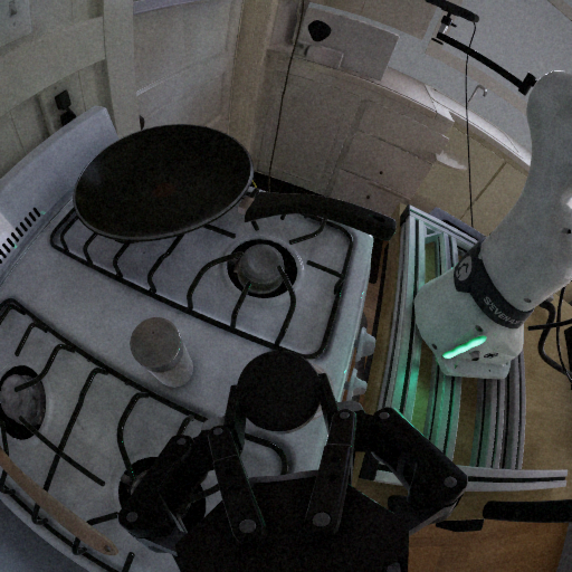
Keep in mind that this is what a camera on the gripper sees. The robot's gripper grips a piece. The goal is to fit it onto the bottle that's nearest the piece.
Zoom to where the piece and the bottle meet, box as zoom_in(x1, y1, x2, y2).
zoom_in(170, 300, 410, 540)
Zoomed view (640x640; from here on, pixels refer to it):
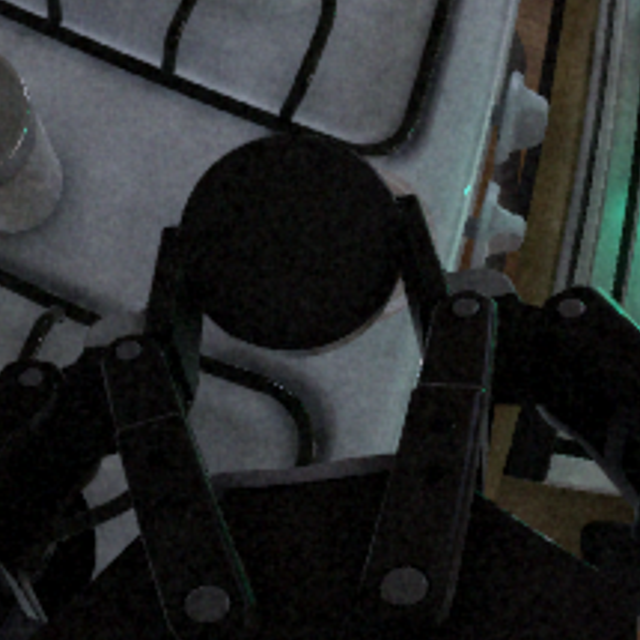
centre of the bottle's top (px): (374, 232)
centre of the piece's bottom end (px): (294, 254)
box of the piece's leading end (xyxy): [191, 157, 400, 357]
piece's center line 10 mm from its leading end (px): (292, 245)
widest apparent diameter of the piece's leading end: 209 px
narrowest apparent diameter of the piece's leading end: 200 px
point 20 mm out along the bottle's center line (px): (394, 217)
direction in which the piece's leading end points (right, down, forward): [0.04, 0.56, 0.83]
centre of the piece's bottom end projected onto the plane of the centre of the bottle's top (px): (283, 265)
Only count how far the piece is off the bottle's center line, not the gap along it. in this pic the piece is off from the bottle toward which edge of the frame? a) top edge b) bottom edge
b
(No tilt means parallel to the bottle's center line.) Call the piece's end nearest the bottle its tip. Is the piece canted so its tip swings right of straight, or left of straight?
Right
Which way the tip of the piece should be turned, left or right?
It should be turned to the left.
